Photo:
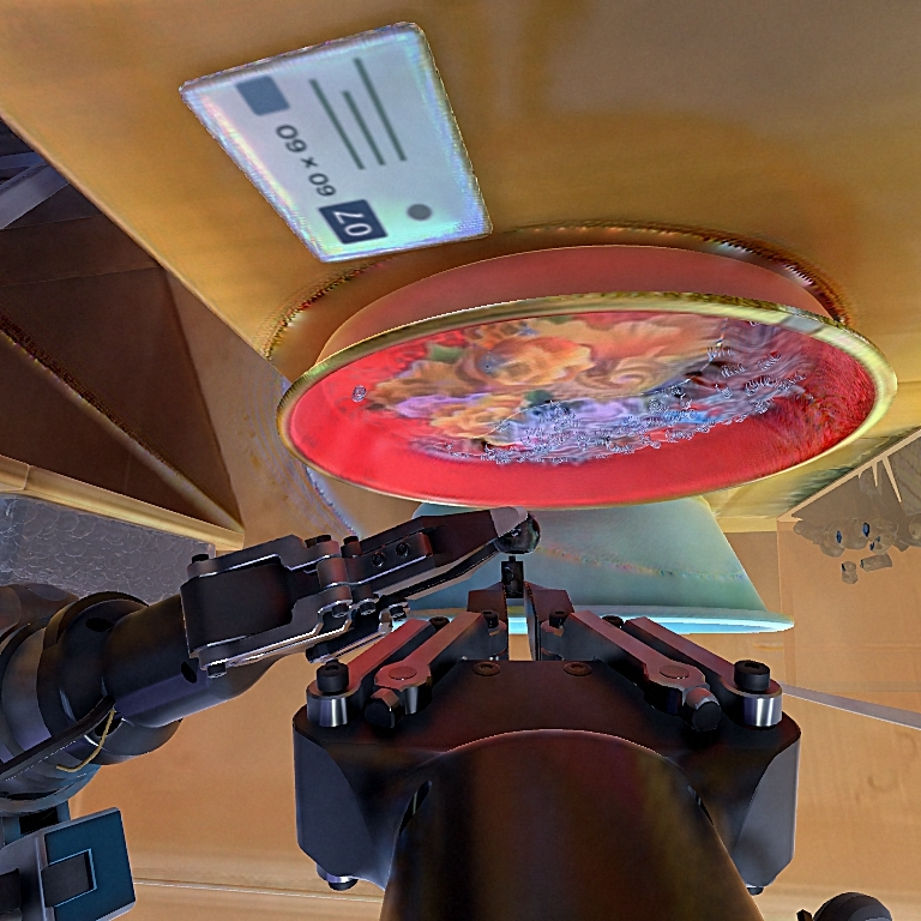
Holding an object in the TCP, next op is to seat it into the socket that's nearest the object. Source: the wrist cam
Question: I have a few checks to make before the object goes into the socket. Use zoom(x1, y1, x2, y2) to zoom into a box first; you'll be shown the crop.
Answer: zoom(450, 510, 570, 630)
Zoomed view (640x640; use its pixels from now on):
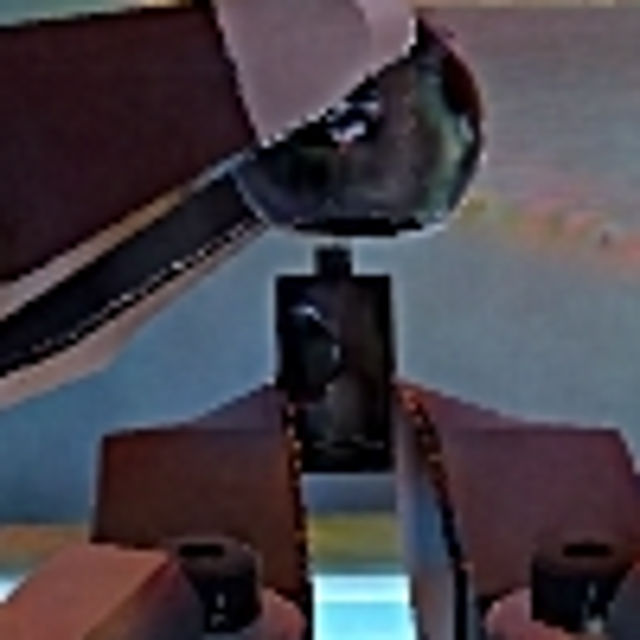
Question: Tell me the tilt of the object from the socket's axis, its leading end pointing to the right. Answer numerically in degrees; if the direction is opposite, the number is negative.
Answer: 0
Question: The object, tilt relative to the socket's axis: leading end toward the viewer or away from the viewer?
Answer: Toward
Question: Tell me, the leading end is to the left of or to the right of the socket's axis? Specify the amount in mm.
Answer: 2 mm left
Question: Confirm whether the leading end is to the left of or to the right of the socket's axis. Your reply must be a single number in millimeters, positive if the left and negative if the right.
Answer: 2
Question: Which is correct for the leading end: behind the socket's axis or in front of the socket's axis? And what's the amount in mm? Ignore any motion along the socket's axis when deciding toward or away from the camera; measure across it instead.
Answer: Can't tell exactly from this view: probably between 0 mm and 13 mm behind. A closer look or another angle would help.
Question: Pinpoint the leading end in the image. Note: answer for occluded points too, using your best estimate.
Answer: [332, 246]
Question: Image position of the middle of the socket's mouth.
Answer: [357, 226]
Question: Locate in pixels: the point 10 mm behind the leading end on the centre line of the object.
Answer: [337, 392]
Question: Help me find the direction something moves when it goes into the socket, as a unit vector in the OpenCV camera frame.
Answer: [0.00, -0.96, 0.29]
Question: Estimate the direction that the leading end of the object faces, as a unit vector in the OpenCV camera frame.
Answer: [-0.01, -0.98, 0.20]
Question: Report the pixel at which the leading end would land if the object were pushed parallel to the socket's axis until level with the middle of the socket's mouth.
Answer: [332, 231]
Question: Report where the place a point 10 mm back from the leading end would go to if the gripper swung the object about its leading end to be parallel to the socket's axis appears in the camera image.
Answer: [336, 392]
